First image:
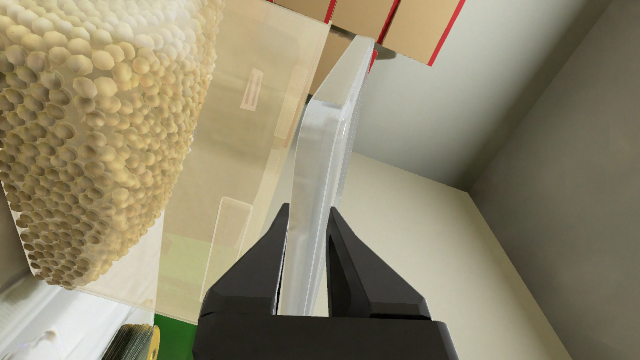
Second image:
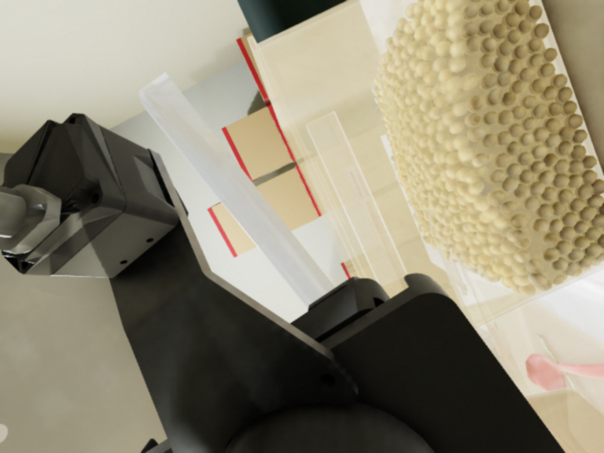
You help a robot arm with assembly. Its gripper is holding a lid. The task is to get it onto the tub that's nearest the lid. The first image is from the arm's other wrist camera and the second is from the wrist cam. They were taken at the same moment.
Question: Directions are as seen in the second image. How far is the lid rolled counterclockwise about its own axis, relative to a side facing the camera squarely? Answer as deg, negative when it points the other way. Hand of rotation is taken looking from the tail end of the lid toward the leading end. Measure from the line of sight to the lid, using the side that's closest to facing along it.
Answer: -3

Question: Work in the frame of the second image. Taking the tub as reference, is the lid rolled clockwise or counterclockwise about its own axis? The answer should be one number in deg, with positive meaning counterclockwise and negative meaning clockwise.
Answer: -1

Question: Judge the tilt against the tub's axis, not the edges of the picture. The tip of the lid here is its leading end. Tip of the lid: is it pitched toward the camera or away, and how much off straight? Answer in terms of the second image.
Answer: Away, 6°
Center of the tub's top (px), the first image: (285, 159)
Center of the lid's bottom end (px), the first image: (322, 175)
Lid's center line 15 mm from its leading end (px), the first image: (338, 179)
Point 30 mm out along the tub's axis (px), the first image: (315, 170)
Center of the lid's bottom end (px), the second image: (282, 221)
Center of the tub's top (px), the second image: (319, 205)
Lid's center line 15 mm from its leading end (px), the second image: (270, 230)
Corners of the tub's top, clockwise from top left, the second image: (239, 18), (412, 388), (347, 270), (280, 129)
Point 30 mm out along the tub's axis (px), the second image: (291, 219)
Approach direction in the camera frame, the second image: [0.90, -0.43, -0.06]
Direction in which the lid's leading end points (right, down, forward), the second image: [0.78, -0.62, 0.04]
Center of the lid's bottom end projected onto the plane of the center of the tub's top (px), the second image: (318, 203)
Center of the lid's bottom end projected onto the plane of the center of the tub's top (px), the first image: (284, 162)
